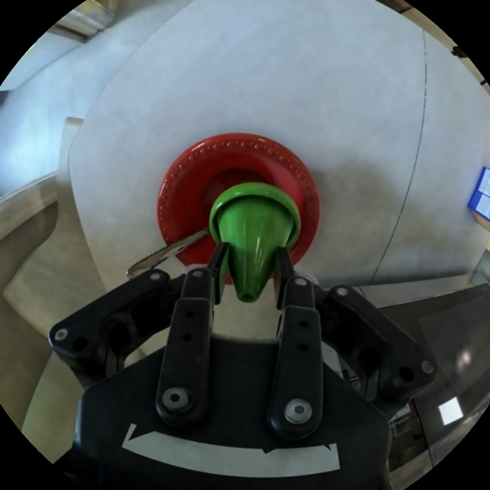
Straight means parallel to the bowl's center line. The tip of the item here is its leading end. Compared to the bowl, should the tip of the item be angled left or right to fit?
Left.
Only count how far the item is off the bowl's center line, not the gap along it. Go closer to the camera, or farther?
Farther.
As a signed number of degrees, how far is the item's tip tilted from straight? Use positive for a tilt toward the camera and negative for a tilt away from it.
+12°
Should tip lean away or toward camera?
away
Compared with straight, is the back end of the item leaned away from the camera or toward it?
Away from the camera
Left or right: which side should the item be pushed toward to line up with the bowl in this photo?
left
